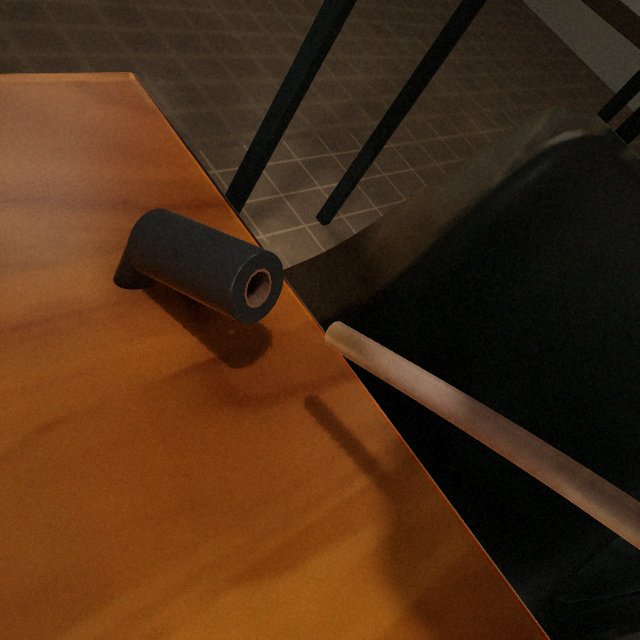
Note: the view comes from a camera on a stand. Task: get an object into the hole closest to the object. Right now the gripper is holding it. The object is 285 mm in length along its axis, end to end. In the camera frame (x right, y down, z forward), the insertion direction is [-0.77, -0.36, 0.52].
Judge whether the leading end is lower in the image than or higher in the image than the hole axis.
lower
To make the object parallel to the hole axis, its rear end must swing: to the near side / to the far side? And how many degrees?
7.1° to the far side
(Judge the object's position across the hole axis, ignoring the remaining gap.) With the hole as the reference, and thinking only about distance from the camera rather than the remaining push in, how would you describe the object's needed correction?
Closer to the camera
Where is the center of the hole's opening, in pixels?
(258, 288)
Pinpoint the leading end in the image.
(333, 333)
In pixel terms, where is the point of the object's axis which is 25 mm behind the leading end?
(391, 367)
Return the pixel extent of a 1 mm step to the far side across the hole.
1.8
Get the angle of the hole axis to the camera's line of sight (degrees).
52.1
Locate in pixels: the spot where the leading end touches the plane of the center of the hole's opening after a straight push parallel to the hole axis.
(262, 300)
